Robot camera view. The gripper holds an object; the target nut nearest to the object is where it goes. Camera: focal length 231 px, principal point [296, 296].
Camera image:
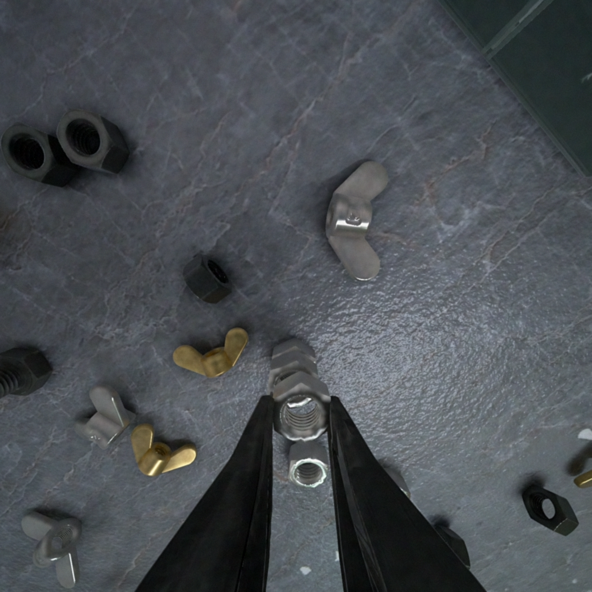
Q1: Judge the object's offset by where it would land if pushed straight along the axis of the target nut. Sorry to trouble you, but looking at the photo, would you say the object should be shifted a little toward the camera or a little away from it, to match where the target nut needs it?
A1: toward
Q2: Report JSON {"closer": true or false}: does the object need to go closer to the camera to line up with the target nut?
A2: {"closer": true}
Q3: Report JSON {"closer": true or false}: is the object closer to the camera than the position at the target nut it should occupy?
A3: {"closer": false}
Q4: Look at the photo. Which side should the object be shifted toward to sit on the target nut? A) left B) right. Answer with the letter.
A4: A
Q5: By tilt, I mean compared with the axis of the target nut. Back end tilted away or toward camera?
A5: toward
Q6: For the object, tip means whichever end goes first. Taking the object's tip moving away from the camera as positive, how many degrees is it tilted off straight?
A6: 7°
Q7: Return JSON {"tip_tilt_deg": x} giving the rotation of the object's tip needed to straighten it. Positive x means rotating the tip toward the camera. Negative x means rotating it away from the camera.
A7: {"tip_tilt_deg": 7}
